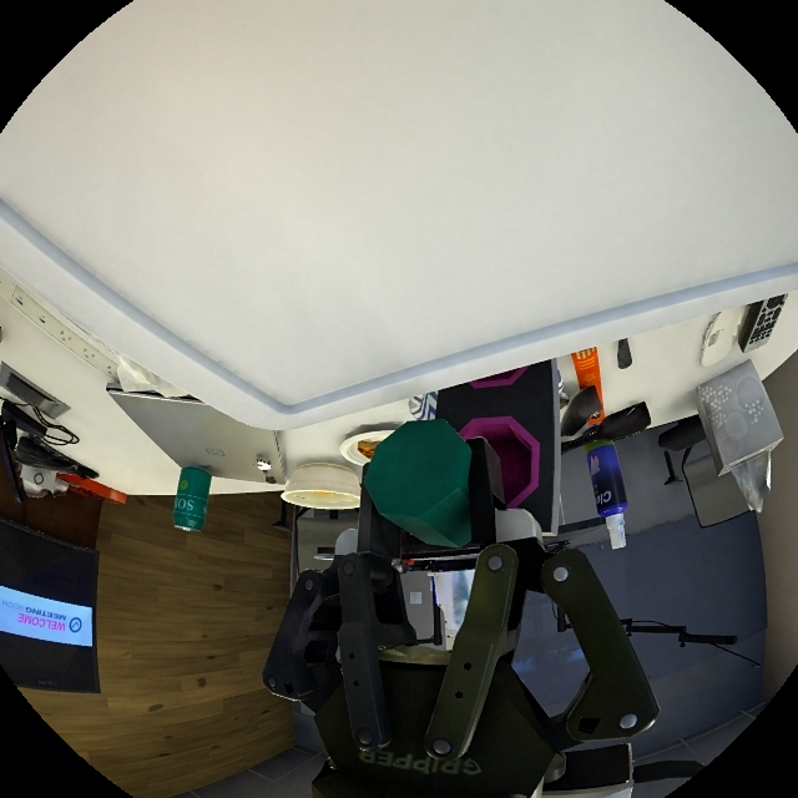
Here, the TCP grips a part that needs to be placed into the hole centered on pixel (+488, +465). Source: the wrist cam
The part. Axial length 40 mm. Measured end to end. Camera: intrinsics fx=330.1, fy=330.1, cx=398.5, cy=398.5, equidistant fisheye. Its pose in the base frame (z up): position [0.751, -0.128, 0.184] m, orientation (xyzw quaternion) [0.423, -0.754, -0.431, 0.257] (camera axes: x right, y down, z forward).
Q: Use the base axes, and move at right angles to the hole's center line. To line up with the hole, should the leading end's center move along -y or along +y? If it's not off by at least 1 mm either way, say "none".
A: -y
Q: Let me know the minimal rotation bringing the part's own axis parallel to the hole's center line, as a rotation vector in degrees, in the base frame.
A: [0, -12, 2]
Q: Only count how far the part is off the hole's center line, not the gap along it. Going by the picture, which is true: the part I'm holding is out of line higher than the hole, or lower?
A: lower
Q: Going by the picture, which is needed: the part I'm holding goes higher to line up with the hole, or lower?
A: higher
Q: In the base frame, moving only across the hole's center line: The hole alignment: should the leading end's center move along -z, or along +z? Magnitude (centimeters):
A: -z, 1.80 cm
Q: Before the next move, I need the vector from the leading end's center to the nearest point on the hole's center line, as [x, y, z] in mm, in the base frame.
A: [0.0, -15.2, -18.0]
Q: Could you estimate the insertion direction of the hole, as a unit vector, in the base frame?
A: [-1.00, 0.00, 0.00]
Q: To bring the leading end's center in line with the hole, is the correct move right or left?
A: Right
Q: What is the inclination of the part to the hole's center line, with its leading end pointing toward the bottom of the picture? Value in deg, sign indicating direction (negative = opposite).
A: 11.9
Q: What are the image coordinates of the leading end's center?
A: (452, 505)
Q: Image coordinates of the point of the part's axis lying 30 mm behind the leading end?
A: (424, 476)
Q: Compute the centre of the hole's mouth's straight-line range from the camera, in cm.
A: 15.6 cm
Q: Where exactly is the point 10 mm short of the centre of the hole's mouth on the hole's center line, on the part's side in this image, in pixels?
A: (481, 459)
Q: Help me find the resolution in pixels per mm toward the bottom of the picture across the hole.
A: 2.1
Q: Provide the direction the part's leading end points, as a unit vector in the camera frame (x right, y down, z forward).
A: [0.47, 0.60, 0.65]
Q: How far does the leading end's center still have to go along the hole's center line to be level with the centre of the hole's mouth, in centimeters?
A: 1.03 cm
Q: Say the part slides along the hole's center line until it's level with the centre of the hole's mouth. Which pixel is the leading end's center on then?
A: (461, 508)
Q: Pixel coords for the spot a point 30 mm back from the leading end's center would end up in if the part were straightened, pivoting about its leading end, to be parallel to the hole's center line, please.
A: (421, 493)
